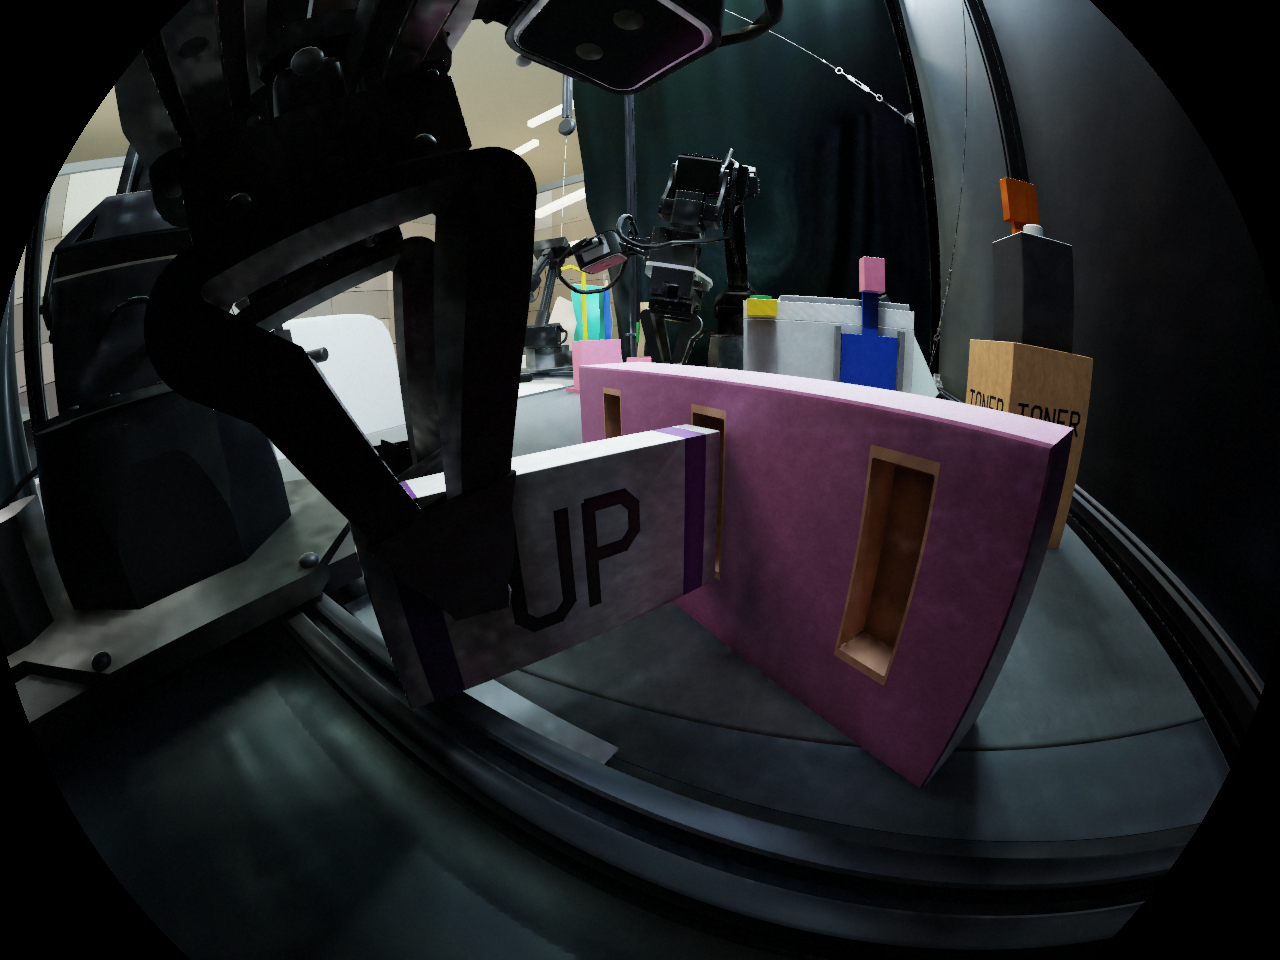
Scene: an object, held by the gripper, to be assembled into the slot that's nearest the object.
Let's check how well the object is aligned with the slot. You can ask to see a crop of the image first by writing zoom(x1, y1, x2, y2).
zoom(320, 210, 900, 790)
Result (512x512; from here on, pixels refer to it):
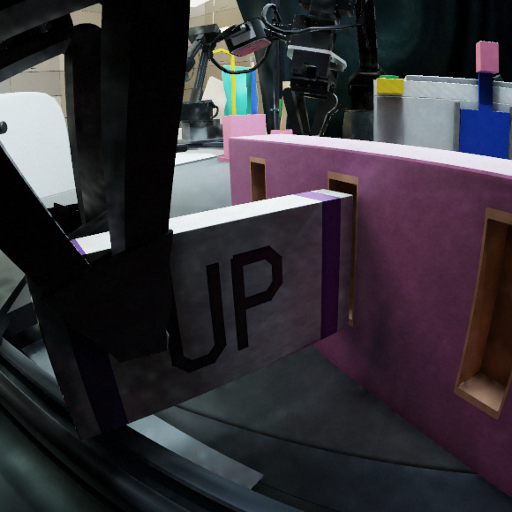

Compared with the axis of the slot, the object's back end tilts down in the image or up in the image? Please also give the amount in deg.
down, 3°

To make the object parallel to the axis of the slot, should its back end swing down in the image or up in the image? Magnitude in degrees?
up, 3°

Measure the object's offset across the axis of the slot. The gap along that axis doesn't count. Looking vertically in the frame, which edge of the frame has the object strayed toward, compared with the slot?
The bottom edge

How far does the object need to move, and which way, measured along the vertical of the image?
2.7 mm toward the top

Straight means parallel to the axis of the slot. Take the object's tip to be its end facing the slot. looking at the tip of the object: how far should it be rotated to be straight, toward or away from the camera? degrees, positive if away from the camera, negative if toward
-8°
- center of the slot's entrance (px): (341,250)
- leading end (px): (336,259)
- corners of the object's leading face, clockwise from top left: (323,188), (353,194), (348,326), (322,313)
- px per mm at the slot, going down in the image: 2.9
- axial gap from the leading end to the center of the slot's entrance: 2.3 mm
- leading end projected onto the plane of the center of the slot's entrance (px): (342,258)
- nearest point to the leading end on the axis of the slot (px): (336,251)
